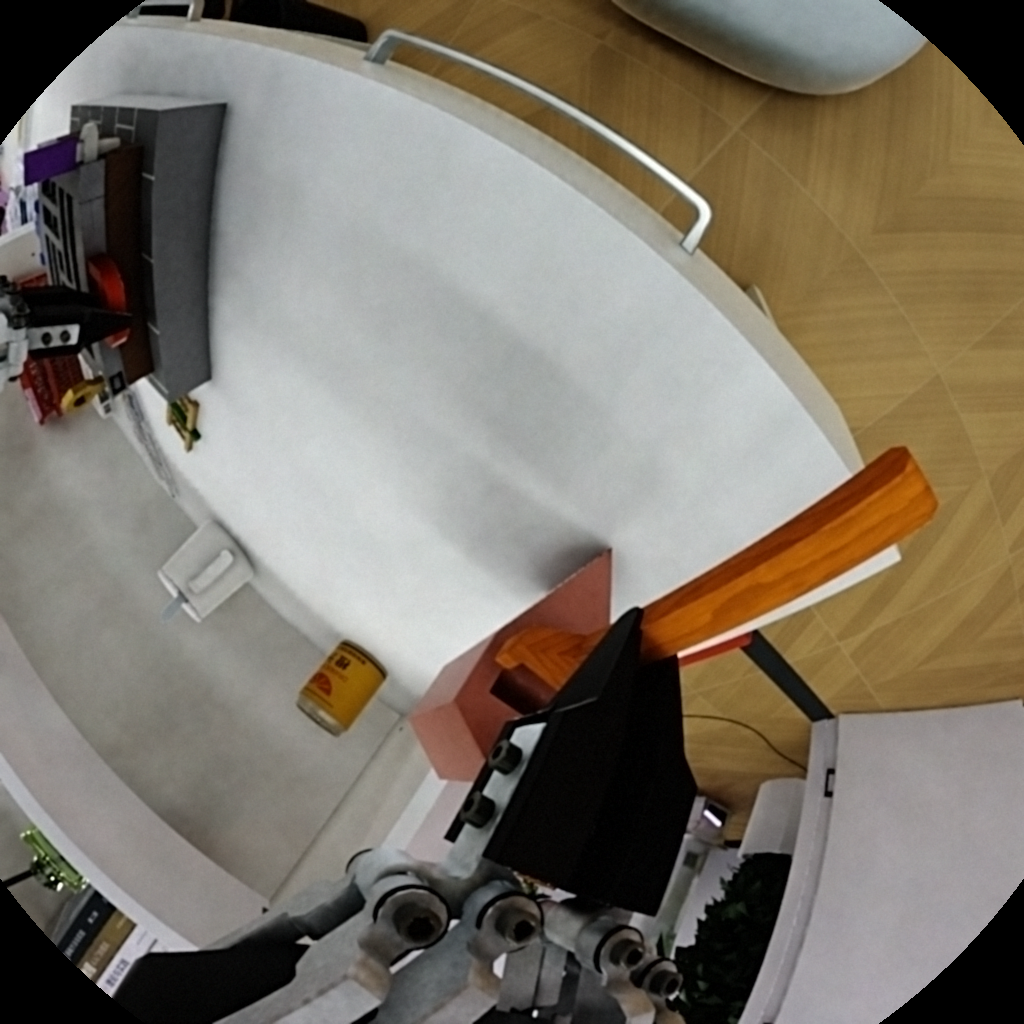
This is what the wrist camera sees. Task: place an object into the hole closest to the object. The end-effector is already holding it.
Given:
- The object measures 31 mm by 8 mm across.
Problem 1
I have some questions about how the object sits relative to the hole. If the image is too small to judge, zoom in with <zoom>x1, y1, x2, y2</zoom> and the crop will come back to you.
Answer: <zoom>410, 420, 900, 910</zoom>
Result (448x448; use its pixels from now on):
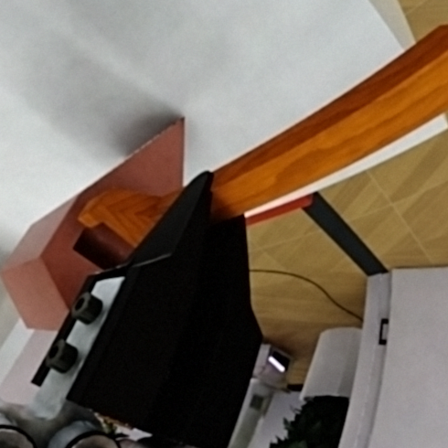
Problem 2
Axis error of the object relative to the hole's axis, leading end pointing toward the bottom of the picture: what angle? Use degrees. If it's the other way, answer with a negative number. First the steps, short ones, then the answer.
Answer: Leading end at (117, 238)
50 mm back along its center line: (221, 194)
If it were straight, that would be at (222, 192)
The difference has a component of 1.7 px toward the bottom of the picture
At about 4.09 px/mm, that's 1.7 / 4.09 = 0.4 mm
Its tail end leans asin(0.4 / 50) = 0° that way
Final answer: 0
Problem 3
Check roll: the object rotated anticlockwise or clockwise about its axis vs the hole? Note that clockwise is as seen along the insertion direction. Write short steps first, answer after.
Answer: Across its leading end, its midline runs from (82, 209) to (150, 264)
Matched to the hole, that would run from (81, 212) to (151, 261)
So it's rolled about 4° clockwise
Final answer: Clockwise
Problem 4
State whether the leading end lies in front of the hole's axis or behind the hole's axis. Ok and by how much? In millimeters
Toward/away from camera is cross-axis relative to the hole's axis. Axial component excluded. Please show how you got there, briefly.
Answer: Leading end at (117, 238), hole at (116, 263)
Gap along the axis ≈ 7.5 mm
Pushed straight in, it lands at (106, 242)
Its miss has a component of 2.4 px toward the viewer
Scale that way ≈ 2.45 px/mm
Offset = 2.4 / 2.45 = 1.0 mm
Final answer: 1.0 mm in front
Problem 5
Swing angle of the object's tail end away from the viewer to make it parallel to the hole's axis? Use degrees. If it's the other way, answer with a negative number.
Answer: 1
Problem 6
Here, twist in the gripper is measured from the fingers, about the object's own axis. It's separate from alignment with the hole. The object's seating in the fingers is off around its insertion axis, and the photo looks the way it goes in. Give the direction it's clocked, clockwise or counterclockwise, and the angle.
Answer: clockwise, 5°
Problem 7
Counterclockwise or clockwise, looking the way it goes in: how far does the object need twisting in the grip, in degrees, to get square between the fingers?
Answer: counterclockwise, 5 degrees
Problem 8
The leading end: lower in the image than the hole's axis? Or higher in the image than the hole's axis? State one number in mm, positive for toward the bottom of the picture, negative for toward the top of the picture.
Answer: -8.1
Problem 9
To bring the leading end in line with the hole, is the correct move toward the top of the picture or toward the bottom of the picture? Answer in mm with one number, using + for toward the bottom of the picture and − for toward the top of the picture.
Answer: 8.1
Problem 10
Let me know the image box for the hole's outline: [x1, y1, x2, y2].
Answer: [72, 225, 156, 297]
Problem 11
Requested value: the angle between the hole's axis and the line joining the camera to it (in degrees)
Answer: 31
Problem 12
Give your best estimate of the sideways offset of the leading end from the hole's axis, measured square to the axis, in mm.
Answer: 8.2
